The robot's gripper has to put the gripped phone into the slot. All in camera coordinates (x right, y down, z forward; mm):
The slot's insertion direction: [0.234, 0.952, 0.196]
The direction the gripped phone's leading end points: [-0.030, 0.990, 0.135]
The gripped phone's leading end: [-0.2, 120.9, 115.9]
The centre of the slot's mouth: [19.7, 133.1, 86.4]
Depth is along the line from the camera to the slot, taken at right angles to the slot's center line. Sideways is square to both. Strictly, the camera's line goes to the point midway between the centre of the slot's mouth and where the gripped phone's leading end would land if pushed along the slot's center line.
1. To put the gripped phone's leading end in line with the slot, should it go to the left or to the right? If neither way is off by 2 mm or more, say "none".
Right

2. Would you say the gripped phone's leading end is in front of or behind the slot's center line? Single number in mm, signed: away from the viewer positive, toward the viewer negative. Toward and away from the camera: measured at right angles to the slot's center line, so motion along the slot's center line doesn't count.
+35.5

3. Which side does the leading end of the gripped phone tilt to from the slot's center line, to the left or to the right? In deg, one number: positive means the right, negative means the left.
-16
